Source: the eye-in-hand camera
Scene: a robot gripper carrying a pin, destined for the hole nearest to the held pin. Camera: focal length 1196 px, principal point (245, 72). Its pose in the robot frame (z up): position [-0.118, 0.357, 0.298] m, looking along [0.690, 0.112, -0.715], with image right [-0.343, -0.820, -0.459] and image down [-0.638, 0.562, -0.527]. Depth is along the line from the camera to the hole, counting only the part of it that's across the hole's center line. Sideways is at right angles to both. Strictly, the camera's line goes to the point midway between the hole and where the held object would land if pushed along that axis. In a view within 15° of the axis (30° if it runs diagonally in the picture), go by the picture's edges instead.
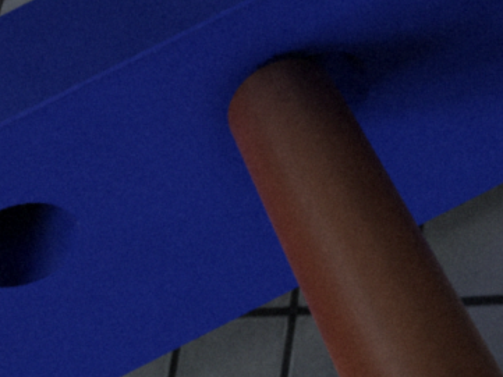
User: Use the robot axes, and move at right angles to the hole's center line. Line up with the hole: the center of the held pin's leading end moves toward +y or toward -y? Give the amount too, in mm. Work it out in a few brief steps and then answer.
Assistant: Move to the right ≈ 7.3 mm, along [0.00, -0.99, -0.12]
Move further from the camera ≈ 7.8 mm, along [0.00, 0.12, -0.99]
y: 7.3 × -0.99 + 7.8 × 0.12 = -6.3 mm
So: -y, 6.3 mm
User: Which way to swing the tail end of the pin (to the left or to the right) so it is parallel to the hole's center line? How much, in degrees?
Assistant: right, 1°
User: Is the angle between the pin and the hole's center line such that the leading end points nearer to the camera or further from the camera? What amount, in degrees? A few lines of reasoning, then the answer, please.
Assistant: If it were straight, the pin would be seen about 49° from end-on
It's seen about 42° from end-on
Its tail end leans 49 - 42 = 7° nearer to the camera, so its leading end points further from the camera
So: further, 7°
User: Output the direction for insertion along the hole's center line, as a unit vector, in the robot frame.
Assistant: [1.00, 0.00, 0.00]
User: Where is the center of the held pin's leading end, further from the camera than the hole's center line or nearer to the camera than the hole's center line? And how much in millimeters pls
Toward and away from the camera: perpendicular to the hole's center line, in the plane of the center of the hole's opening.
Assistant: nearer, 7.8 mm
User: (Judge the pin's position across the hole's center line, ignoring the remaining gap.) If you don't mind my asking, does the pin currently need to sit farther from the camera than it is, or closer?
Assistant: farther
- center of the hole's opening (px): (314, 98)
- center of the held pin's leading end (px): (281, 103)
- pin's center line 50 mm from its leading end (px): (359, 256)
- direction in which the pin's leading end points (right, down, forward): [-0.28, -0.58, 0.77]
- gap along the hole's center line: 3.0 mm
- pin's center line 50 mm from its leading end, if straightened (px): (372, 268)
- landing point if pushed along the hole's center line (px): (276, 94)
